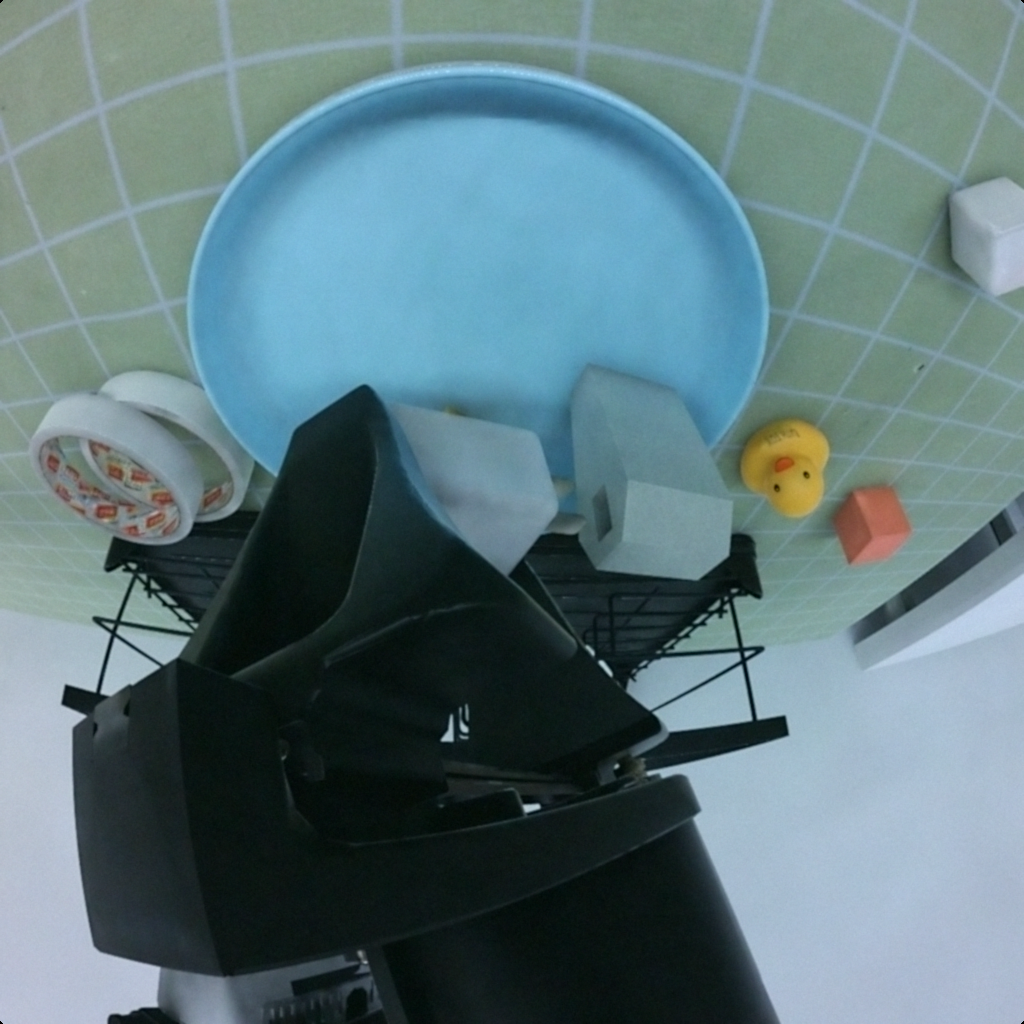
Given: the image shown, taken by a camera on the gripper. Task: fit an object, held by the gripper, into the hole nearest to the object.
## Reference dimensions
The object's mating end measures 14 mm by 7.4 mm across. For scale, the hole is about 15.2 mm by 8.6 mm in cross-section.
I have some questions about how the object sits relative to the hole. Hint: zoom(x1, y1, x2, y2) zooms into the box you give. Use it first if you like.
zoom(380, 380, 710, 710)
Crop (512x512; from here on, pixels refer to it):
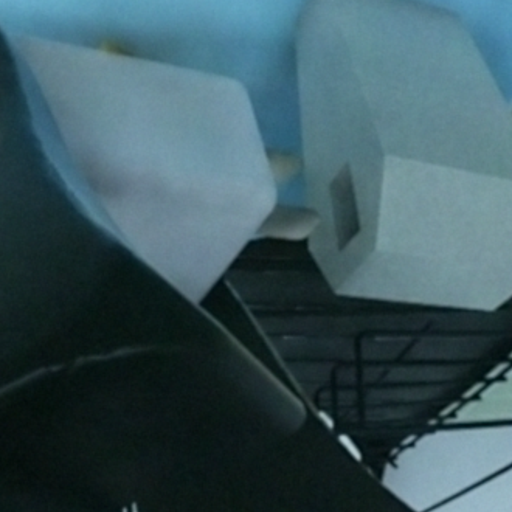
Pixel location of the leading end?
(304, 196)
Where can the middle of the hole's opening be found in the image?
(344, 206)
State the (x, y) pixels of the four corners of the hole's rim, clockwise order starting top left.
(348, 159), (360, 229), (339, 254), (328, 185)
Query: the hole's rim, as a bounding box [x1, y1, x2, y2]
[328, 159, 360, 254]
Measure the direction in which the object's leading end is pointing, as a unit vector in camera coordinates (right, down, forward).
[0.89, 0.13, 0.43]
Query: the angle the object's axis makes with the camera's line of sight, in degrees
57
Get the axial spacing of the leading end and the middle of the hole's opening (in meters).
0.0078
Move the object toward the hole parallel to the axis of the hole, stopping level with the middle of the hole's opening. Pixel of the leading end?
(343, 203)
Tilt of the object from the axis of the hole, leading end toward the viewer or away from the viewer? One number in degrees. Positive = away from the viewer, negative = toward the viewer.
9
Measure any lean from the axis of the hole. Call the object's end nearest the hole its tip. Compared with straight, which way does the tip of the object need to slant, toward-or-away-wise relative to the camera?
Toward the camera
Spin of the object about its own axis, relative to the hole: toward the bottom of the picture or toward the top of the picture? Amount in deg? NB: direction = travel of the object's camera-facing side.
6° up
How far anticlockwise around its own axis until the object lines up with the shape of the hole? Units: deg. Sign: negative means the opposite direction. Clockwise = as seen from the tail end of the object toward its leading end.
-6
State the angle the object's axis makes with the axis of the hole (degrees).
9
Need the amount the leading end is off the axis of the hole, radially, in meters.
0.0008
